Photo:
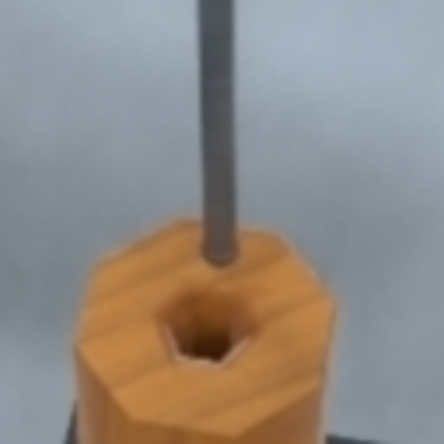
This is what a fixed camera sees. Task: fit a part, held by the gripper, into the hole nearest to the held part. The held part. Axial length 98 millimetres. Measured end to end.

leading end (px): [220, 259]
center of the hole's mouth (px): [206, 322]
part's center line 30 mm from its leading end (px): [216, 38]
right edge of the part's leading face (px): [240, 259]
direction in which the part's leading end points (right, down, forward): [0.00, 0.48, 0.88]
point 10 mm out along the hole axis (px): [207, 256]
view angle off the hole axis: 34°
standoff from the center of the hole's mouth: 1.3 mm
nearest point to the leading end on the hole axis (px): [206, 314]
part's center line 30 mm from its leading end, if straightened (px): [227, 36]
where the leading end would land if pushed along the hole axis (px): [220, 267]

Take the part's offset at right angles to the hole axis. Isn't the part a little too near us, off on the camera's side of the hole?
No

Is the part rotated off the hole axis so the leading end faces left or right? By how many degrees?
right, 2°

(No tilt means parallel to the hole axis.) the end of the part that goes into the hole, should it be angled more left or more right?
left

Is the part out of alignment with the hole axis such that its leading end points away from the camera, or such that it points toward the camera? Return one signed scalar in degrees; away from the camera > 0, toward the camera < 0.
1

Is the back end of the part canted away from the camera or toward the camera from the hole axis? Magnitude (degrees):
toward, 1°
